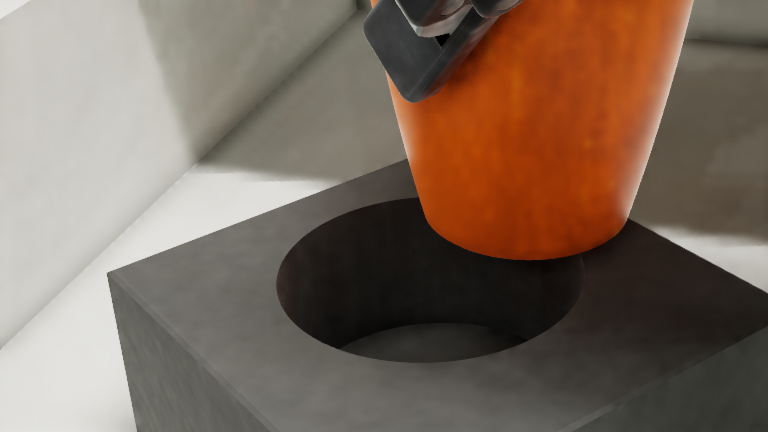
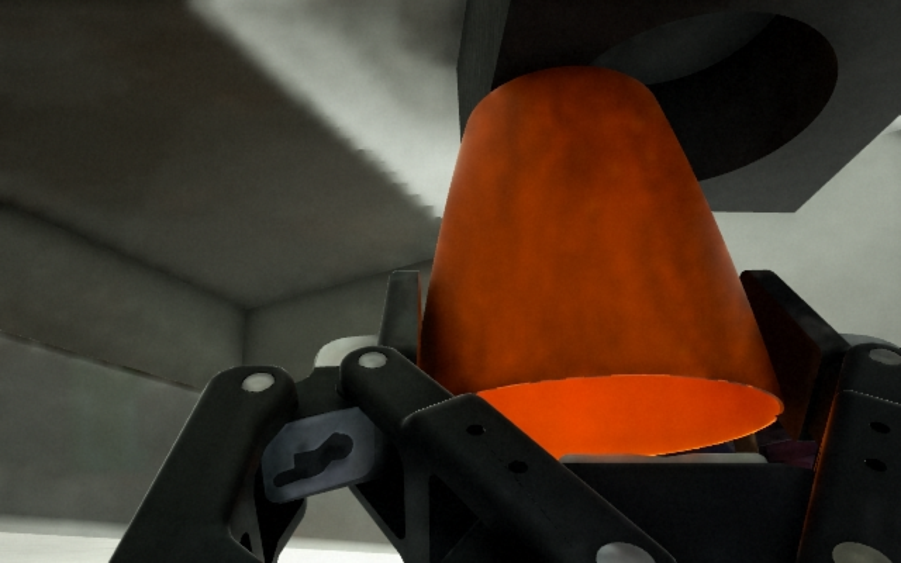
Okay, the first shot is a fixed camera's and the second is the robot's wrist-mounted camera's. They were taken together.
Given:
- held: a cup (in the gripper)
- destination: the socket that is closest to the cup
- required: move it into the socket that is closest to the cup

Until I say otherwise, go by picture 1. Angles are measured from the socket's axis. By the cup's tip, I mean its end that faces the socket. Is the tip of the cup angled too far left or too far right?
Too far left
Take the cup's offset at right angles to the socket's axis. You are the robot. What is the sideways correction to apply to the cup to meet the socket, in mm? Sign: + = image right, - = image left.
-23.5 mm
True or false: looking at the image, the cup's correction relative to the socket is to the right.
False
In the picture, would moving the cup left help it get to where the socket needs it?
Yes
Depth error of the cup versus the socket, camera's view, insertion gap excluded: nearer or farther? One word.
farther
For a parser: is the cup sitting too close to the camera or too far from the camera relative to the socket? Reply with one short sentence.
It is too far from the camera.
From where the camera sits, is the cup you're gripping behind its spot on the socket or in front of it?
Behind
